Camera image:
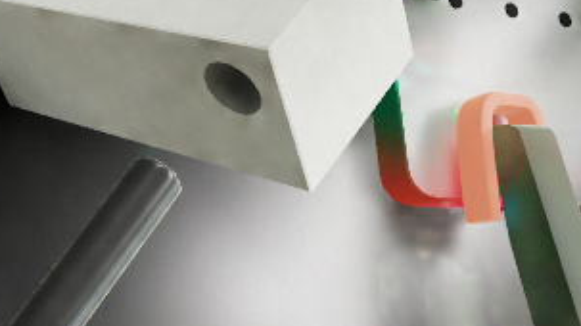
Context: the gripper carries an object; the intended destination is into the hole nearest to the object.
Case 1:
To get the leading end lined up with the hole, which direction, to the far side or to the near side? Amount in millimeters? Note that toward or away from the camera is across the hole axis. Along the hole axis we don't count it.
6 mm to the far side
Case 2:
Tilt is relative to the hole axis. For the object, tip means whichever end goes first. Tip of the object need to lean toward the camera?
No
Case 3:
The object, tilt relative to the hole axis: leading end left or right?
Left
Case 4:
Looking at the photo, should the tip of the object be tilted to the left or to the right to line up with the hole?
To the right.
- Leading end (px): [160, 171]
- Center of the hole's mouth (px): [232, 88]
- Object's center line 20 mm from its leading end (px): [101, 252]
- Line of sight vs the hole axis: 55°
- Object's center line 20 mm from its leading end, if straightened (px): [98, 244]
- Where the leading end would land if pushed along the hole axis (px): [242, 74]
